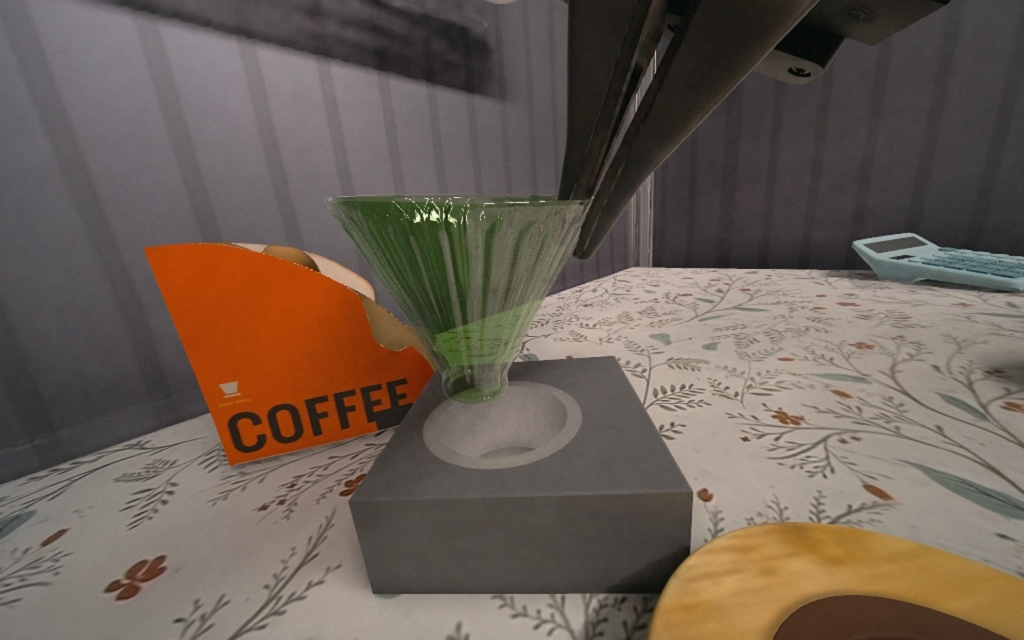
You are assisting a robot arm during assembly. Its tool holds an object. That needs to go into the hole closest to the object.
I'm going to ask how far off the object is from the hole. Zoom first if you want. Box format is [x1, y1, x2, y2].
[320, 140, 700, 520]
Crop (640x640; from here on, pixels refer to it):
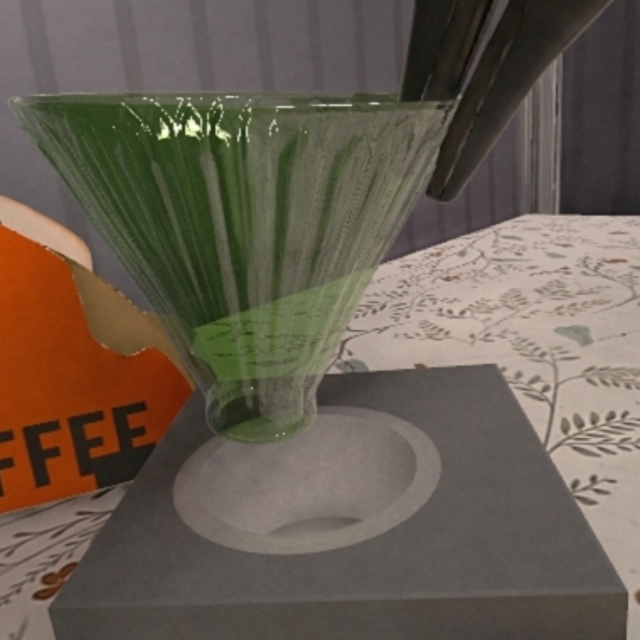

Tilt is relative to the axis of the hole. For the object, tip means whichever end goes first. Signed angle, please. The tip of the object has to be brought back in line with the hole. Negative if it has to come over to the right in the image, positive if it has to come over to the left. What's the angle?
-5°

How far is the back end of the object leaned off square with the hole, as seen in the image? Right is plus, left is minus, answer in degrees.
5°

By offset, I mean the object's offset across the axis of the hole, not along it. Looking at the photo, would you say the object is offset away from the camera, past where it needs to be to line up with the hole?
Yes

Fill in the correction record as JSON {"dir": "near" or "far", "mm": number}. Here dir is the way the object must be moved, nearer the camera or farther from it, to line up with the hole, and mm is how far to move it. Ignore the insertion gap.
{"dir": "near", "mm": 23.3}

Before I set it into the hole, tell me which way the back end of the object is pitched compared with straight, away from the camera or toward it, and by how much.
Toward the camera by 6°

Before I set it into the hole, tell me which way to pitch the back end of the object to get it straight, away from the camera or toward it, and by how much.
Away from the camera by 6°

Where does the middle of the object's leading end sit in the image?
[262, 414]

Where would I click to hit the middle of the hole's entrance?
[306, 464]

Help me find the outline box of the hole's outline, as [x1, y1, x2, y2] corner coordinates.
[196, 414, 416, 535]

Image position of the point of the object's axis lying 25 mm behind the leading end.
[258, 329]

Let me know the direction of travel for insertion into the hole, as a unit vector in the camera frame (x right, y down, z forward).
[0.10, 0.96, 0.27]

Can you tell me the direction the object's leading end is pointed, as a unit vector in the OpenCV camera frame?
[0.00, 0.93, 0.36]

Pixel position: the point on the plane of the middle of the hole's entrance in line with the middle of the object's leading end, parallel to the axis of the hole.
[263, 425]

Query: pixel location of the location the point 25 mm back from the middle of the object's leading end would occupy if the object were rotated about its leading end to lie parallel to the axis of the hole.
[250, 327]
